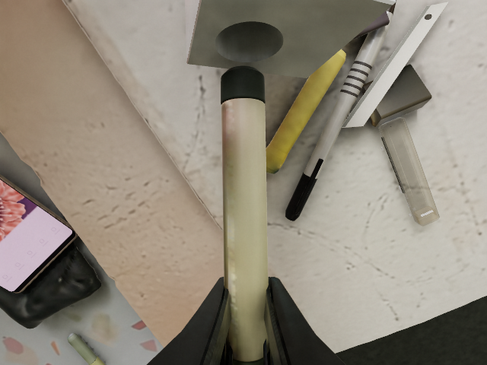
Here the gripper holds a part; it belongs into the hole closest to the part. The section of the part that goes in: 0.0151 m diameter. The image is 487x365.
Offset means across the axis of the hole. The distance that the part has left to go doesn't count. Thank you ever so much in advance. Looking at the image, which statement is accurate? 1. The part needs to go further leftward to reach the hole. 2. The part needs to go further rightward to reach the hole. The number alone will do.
2
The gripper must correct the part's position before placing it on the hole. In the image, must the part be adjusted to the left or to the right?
To the right
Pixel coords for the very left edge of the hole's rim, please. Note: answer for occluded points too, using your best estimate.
(215, 46)
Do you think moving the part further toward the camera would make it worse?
No
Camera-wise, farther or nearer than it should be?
Farther
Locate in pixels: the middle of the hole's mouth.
(249, 44)
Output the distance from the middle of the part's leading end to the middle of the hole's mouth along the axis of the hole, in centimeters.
0.42
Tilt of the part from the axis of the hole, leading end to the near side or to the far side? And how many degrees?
3.3 degrees to the near side
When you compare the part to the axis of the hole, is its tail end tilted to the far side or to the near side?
far side
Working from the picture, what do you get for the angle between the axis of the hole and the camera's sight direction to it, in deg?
58.4
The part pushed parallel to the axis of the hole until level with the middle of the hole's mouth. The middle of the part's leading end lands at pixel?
(242, 60)
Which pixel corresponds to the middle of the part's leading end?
(242, 72)
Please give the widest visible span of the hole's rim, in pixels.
69
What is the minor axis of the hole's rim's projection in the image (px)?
40
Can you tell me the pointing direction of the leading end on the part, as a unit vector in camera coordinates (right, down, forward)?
[-0.02, -1.00, 0.02]
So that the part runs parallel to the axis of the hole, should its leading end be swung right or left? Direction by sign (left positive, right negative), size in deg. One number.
1.5
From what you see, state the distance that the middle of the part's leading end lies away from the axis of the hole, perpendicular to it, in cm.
0.96
